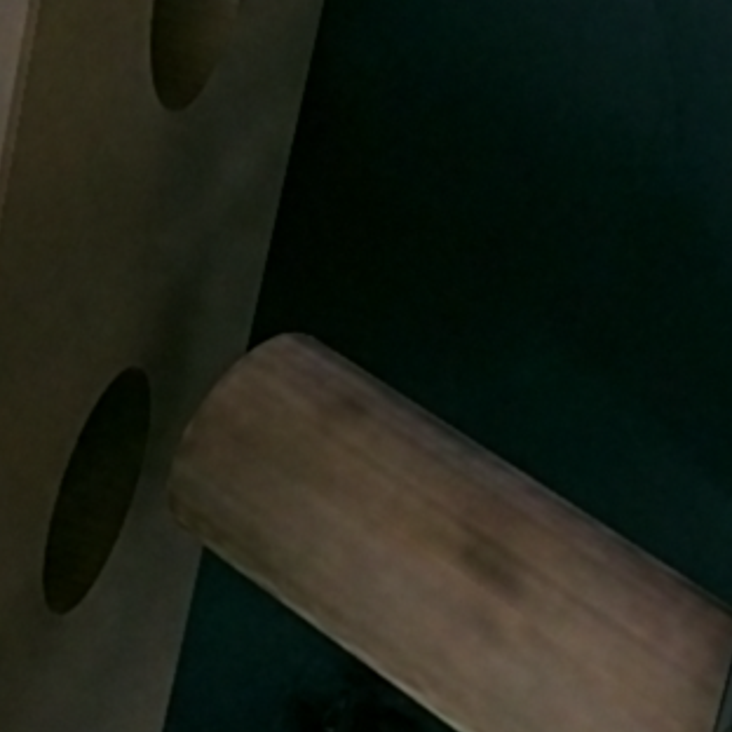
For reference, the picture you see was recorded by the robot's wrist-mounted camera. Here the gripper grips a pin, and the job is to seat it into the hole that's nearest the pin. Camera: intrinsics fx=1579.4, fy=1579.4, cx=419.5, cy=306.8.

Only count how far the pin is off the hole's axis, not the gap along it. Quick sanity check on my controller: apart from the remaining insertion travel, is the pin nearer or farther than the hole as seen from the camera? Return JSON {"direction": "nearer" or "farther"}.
{"direction": "farther"}
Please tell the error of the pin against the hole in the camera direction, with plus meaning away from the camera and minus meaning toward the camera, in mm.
+9.0 mm
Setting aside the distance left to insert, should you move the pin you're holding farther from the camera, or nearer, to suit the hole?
Nearer
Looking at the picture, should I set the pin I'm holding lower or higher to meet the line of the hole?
lower
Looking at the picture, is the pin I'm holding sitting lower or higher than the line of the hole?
higher
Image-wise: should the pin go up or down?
Down
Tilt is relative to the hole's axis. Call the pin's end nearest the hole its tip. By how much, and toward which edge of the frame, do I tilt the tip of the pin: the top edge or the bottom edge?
17° toward the bottom edge
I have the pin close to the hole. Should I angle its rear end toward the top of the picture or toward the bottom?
Top
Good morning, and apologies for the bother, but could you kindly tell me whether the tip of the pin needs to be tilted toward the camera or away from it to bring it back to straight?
Toward
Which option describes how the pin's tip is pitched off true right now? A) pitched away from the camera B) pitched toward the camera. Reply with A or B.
A
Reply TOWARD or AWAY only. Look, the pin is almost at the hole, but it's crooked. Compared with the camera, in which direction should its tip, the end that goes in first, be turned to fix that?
TOWARD
